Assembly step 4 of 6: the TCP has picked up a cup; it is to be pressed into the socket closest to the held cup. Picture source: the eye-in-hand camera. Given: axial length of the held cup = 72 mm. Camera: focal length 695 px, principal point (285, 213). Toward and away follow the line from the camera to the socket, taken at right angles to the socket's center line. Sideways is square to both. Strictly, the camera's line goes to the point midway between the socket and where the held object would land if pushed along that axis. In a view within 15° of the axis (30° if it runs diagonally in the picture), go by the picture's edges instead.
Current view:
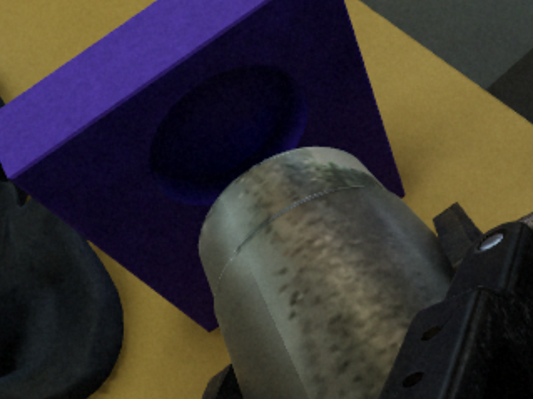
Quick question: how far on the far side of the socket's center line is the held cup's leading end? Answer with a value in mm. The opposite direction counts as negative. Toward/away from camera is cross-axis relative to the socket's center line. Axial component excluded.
-6
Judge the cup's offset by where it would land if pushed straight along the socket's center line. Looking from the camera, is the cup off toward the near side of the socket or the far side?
Near side
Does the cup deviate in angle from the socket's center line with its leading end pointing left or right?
right
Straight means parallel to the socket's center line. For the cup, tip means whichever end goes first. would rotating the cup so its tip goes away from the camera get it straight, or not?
no
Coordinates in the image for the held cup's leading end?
(283, 216)
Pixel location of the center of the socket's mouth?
(232, 140)
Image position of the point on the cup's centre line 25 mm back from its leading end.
(329, 289)
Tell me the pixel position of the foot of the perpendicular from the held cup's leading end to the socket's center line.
(292, 224)
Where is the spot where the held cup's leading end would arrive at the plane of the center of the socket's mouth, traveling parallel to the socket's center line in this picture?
(223, 130)
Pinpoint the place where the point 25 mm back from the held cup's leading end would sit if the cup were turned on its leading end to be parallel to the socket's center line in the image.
(335, 288)
